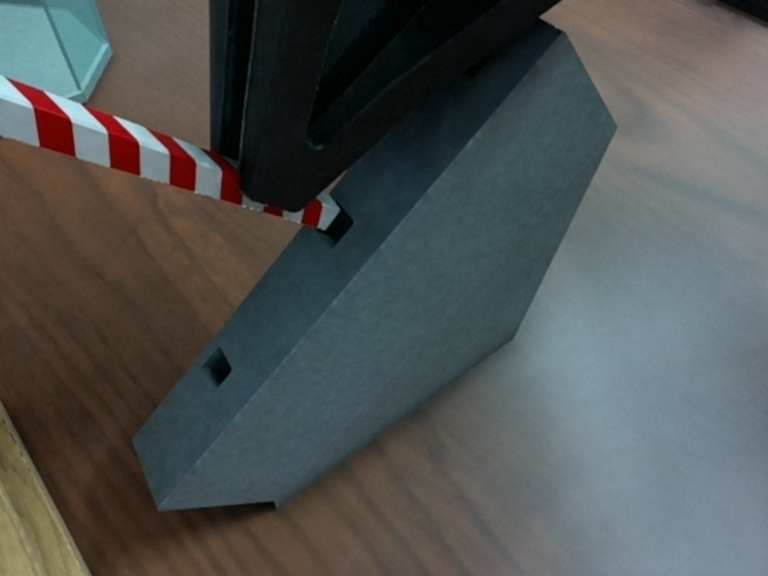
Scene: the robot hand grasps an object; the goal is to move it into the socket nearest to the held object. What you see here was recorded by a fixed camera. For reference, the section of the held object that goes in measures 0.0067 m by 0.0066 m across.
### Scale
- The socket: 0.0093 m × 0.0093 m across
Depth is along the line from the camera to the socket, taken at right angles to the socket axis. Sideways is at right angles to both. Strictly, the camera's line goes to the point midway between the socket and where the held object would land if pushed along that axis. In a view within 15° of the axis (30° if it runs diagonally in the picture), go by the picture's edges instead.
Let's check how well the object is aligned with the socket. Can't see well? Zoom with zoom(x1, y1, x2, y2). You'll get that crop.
zoom(310, 170, 410, 270)
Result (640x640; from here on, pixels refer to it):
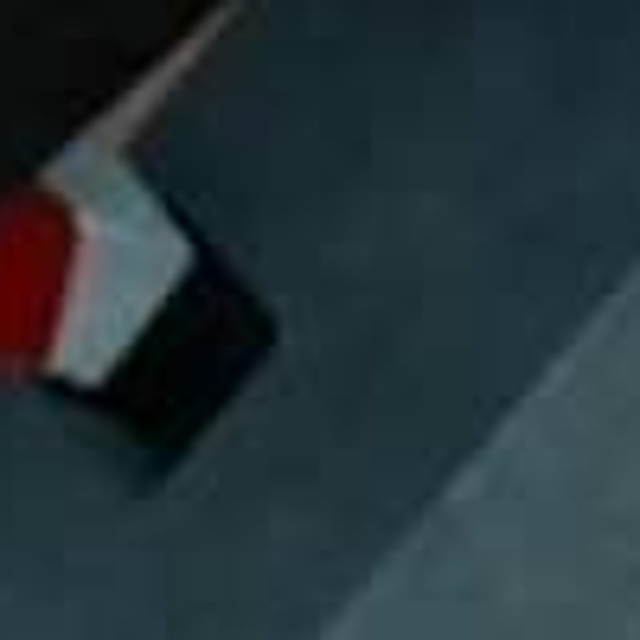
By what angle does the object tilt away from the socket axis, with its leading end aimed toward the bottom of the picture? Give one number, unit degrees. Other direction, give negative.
-7
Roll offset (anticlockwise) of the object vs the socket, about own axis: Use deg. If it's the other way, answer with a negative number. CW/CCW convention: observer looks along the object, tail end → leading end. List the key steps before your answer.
Across its leading end, its midline runs from [59, 337] to [161, 203]
Matched to the socket, that would run from [62, 341] to [158, 199]
So it's rolled about 4° clockwise
=> -4
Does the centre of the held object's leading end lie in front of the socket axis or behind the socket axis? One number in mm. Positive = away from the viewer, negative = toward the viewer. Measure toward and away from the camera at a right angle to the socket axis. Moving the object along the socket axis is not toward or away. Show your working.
Leading end at [110, 270], socket at [152, 353]
Gap along the axis ≈ 6.1 mm
Pushed straight in, it lands at [211, 323]
Its miss has a component of 38.7 px toward the viewer
Scale that way ≈ 18.87 px/mm
Offset = 38.7 / 18.87 = 2.1 mm
=> -2.1
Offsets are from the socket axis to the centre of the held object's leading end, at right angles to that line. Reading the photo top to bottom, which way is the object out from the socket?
Toward the top
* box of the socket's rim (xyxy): [23, 193, 288, 516]
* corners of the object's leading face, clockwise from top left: [119, 148], [203, 259], [100, 394], [20, 282]
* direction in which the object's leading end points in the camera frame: [0.61, 0.13, 0.78]
